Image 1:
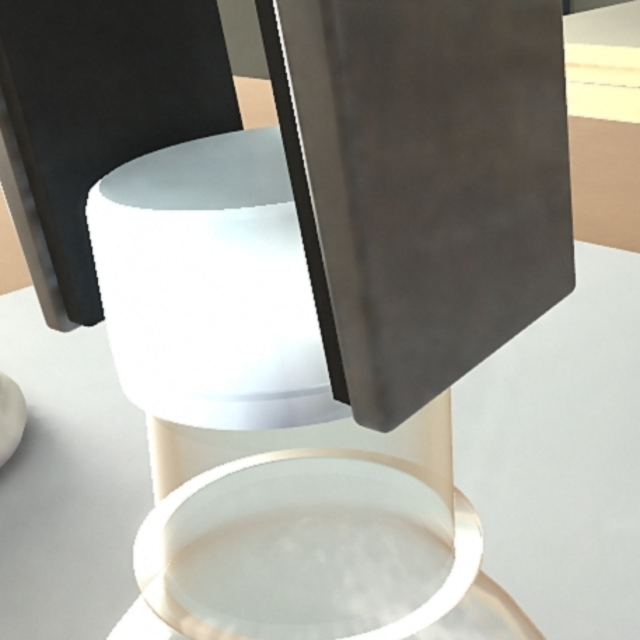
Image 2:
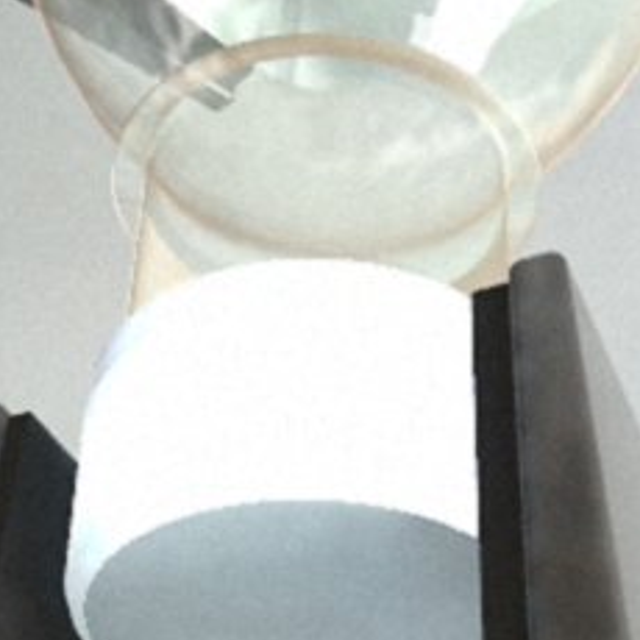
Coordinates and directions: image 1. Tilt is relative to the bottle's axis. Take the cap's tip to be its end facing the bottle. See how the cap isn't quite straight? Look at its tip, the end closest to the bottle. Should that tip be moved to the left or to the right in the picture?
Left
